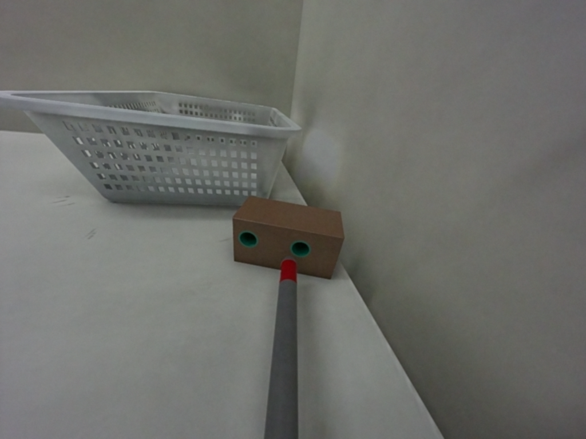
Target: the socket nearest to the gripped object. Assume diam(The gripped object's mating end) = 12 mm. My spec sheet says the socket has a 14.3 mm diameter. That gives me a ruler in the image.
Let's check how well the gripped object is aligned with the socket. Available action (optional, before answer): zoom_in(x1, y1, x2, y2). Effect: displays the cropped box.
zoom_in(240, 220, 340, 320)
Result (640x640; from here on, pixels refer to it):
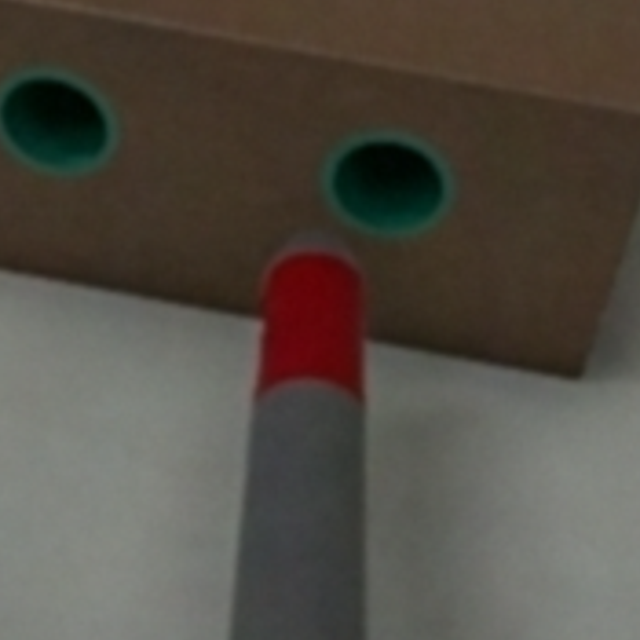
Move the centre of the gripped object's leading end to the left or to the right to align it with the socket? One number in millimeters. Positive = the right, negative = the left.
7.2
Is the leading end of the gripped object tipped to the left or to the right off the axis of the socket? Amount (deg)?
6.3° left
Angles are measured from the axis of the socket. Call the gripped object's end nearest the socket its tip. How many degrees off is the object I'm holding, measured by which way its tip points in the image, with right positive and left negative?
-6.3°
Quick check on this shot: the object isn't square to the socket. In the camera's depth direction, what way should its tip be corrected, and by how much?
Toward the camera, 4.3°
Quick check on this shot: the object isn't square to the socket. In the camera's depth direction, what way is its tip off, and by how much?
Away from the camera, 4.3°
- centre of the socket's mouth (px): (387, 185)
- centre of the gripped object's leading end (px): (315, 253)
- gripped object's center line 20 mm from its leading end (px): (310, 374)
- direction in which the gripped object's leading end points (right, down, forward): [0.01, -0.46, 0.89]
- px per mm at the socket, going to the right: 7.8
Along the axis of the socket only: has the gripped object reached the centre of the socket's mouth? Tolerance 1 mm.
no
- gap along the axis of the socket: 14.3 mm
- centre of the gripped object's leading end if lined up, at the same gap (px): (375, 261)
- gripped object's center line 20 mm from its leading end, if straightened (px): (288, 380)
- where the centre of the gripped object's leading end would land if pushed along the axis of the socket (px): (331, 178)
